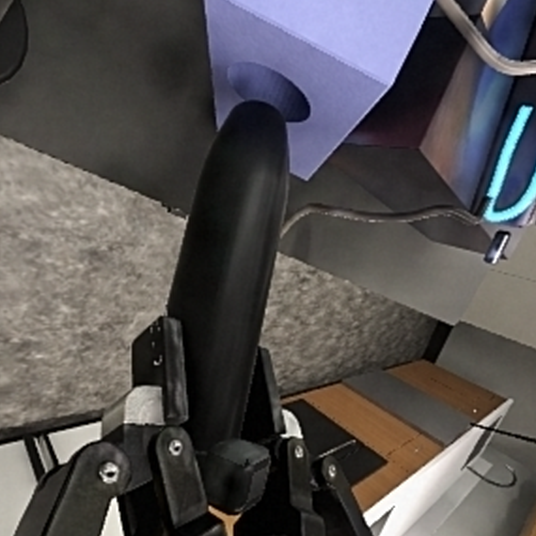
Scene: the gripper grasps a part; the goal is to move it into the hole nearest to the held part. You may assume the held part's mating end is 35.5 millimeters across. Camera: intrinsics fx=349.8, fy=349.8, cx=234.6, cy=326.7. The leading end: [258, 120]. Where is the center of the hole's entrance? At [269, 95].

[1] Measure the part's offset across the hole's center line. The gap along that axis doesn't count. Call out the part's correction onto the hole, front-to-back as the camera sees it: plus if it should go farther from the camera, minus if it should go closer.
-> -5 mm

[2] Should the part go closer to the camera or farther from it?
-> Closer

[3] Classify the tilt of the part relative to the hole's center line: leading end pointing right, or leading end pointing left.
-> Left

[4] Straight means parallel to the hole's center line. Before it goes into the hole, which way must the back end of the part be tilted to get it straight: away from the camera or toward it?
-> The back end must be tilted 19° away from the camera.

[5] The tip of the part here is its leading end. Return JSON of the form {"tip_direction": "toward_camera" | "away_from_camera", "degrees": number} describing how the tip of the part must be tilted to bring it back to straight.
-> {"tip_direction": "toward_camera", "degrees": 19}

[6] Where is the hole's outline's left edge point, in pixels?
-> [227, 71]

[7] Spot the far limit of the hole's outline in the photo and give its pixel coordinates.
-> [261, 112]

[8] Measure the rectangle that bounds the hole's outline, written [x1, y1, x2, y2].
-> [227, 61, 310, 122]

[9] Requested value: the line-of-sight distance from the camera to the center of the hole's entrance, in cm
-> 17.6 cm

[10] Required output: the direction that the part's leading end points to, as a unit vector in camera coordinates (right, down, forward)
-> [0.21, -0.97, 0.13]

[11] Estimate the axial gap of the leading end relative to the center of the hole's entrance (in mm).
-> 9

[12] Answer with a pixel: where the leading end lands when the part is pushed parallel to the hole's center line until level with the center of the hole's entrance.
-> [266, 100]

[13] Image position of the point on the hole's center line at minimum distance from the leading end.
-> [260, 115]

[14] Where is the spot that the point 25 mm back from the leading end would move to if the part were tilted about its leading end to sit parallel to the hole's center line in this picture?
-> [234, 175]
